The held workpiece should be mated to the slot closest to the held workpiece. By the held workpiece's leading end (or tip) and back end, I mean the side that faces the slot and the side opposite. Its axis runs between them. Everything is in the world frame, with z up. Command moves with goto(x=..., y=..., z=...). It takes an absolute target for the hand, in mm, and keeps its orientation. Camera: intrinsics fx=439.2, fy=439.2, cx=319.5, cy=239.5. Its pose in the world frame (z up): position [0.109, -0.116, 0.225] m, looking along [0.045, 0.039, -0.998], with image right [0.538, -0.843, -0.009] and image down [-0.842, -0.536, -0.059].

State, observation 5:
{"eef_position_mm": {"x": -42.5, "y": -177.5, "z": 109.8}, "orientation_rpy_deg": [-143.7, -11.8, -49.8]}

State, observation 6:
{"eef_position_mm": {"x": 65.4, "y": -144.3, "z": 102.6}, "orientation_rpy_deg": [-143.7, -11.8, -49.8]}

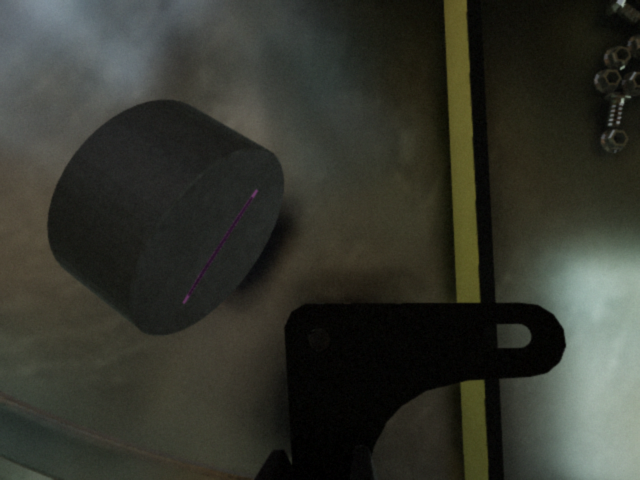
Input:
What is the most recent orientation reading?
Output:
[-143.7, -11.8, -49.8]
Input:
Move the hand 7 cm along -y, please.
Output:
goto(x=65.4, y=-214.3, z=102.6)
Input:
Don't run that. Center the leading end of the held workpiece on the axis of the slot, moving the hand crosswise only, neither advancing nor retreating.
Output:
goto(x=69.7, y=-144.0, z=103.6)
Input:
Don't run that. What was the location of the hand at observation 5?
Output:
{"x": -42.5, "y": -177.5, "z": 109.8}
